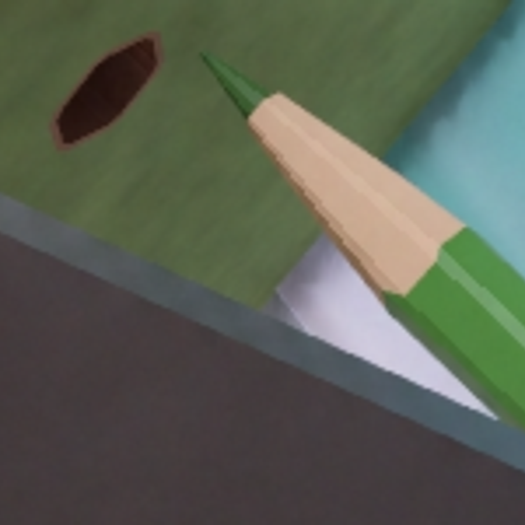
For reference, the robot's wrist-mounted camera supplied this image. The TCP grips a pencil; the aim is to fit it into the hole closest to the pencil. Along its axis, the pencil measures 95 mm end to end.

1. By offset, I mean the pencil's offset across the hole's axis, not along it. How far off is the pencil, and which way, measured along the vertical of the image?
6.1 mm toward the top
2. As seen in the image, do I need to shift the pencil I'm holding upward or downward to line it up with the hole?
downward
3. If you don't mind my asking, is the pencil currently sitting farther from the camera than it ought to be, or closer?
closer
